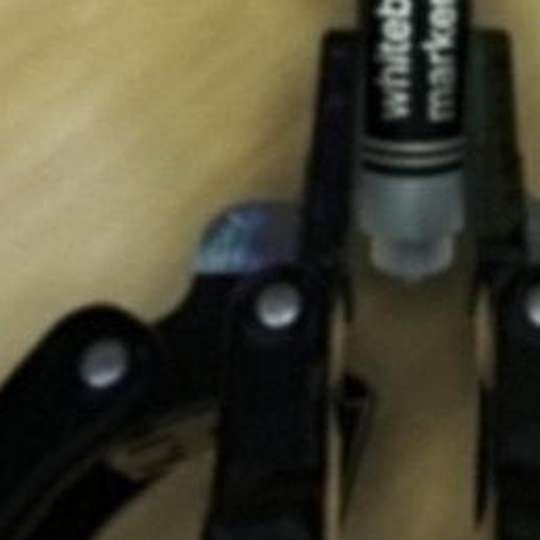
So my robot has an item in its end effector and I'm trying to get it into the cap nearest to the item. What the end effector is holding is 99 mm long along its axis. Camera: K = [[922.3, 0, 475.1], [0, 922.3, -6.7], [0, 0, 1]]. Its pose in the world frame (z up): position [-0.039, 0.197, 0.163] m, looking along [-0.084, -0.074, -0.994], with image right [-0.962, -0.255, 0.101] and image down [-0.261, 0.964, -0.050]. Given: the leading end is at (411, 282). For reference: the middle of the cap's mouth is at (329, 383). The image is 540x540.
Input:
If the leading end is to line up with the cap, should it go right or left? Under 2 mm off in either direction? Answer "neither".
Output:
Left

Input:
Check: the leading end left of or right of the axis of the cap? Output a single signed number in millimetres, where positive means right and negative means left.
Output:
8.8

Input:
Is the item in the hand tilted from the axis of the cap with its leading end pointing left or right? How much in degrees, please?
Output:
Right, 14 degrees

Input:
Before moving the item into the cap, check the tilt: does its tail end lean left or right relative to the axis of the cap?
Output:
Left

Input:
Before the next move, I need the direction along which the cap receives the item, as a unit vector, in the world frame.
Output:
[0.00, 1.00, 0.00]

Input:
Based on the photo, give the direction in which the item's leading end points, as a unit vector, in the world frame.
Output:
[-0.25, 0.95, -0.20]

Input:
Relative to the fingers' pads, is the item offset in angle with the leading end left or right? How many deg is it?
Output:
Right, 1 degree

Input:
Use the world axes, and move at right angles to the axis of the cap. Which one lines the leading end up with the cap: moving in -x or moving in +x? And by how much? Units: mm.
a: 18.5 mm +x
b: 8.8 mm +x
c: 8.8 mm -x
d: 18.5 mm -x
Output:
b

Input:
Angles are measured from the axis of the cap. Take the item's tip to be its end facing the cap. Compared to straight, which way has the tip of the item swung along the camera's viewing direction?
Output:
Away from the camera

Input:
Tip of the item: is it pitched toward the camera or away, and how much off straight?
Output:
Away, 13°
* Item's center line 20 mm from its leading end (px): (413, 165)
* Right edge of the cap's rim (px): (369, 393)
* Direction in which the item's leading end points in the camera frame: [-0.02, 0.99, 0.15]

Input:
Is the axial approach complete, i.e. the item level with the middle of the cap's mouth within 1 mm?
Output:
No
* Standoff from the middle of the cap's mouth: 18.4 mm
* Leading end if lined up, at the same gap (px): (359, 270)
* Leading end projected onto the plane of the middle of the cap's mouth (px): (382, 394)
